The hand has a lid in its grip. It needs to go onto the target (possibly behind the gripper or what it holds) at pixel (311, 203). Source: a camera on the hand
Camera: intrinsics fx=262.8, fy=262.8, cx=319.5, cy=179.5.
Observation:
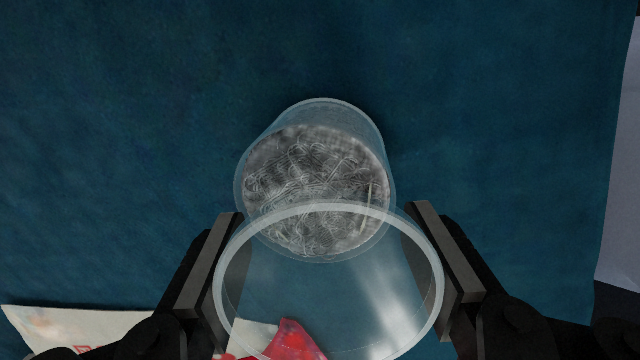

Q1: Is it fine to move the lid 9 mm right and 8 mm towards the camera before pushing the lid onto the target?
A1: No. That move goes the wrong way. Tilt the lid's rear end 6° left and 6° away from the camera, pivoting on its leading end. Shift the lid 9 mm left and 8 mm towards the camera. Then push it straight on.
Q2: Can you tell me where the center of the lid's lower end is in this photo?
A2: (327, 283)
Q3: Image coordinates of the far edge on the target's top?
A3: (302, 262)
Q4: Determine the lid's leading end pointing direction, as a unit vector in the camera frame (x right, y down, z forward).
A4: [-0.01, -0.39, 0.92]
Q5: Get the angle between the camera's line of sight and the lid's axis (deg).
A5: 44
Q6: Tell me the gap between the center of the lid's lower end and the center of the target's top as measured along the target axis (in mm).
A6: 25
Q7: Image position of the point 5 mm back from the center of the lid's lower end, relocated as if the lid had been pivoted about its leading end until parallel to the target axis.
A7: (326, 298)
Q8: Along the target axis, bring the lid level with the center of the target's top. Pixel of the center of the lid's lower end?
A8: (334, 227)
